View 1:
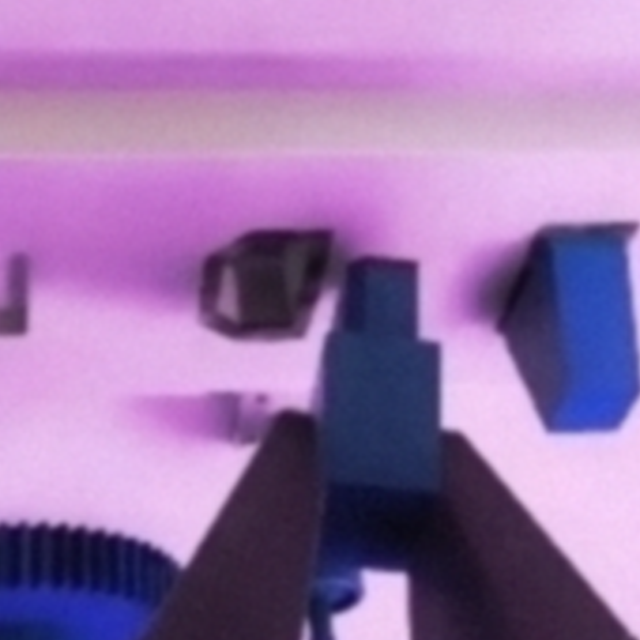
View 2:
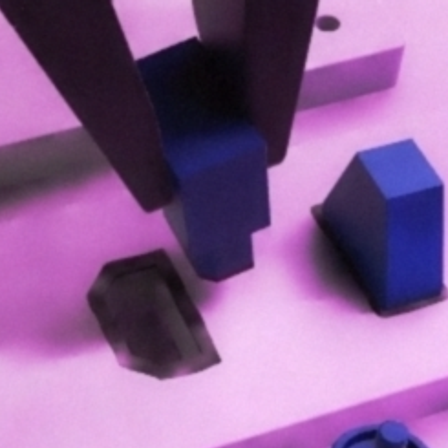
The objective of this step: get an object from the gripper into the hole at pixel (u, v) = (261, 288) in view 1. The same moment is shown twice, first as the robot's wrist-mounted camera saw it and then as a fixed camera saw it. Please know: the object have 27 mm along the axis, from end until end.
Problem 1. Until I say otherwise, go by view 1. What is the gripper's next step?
Swing the object's tail end 10° right, pivoting on its leading end. Move the object 12 mm left and 4 mm farther from the camera. Then push it straight in.

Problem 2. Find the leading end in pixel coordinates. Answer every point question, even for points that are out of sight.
[372, 296]

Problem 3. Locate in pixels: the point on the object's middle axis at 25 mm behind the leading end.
[365, 513]

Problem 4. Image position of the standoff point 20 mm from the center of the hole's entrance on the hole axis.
[278, 447]

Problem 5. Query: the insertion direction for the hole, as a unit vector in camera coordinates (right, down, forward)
[-0.12, -0.74, 0.66]

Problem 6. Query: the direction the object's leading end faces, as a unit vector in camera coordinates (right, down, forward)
[0.06, -0.76, 0.65]

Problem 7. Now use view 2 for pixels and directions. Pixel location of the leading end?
[205, 236]

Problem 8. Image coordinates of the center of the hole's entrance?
[147, 316]

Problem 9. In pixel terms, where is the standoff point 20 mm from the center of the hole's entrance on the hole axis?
[150, 215]

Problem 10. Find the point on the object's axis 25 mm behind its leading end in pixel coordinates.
[189, 114]

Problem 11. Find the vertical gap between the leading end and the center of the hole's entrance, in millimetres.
6 mm

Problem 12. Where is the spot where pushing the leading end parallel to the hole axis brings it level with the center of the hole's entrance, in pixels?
[203, 263]

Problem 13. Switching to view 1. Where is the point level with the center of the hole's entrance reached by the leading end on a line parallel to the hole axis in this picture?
[365, 253]
